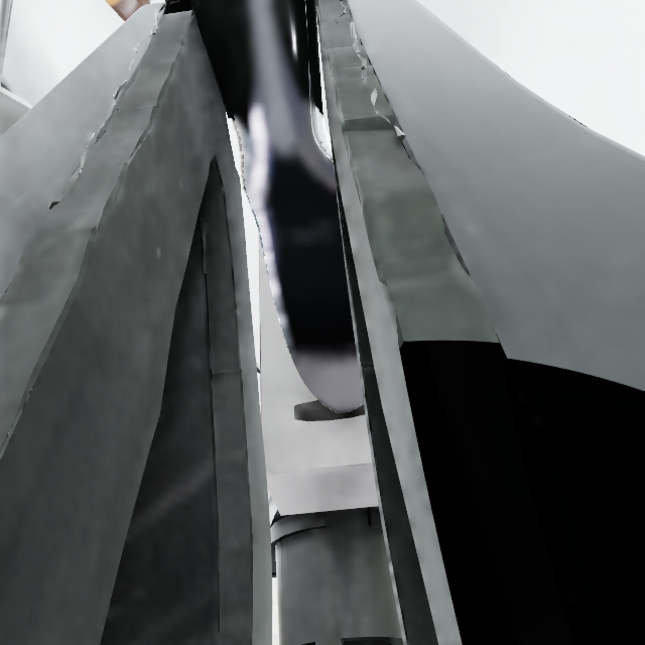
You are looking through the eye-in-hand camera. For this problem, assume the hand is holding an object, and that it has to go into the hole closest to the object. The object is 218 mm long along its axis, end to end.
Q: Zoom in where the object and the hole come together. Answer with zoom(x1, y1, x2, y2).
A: zoom(230, 220, 480, 470)
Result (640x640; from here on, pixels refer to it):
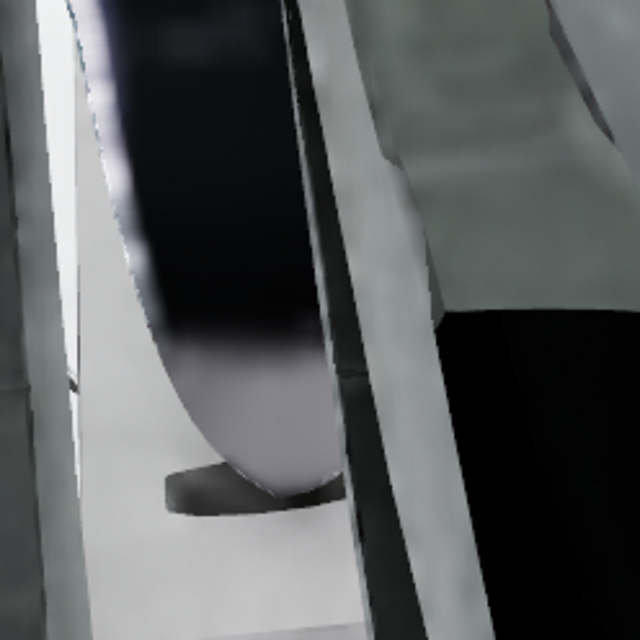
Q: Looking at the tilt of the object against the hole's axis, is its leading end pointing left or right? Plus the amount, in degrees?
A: 0.0 degrees
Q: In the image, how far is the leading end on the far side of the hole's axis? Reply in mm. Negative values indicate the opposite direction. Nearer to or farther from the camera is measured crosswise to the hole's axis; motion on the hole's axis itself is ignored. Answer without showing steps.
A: -1.6
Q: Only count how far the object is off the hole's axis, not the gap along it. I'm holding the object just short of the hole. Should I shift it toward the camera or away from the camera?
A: I should shift it away from the camera.
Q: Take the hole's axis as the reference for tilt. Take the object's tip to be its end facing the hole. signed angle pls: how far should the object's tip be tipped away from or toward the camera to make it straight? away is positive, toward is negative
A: -11.3°
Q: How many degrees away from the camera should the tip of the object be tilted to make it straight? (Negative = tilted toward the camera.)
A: -11.3°
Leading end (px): (292, 492)
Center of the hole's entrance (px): (267, 483)
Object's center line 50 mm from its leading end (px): (265, 314)
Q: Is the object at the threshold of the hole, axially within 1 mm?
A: Yes
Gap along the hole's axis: 0.2 mm
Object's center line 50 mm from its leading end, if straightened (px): (245, 202)
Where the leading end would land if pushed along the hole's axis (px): (292, 493)
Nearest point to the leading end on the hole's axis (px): (267, 483)
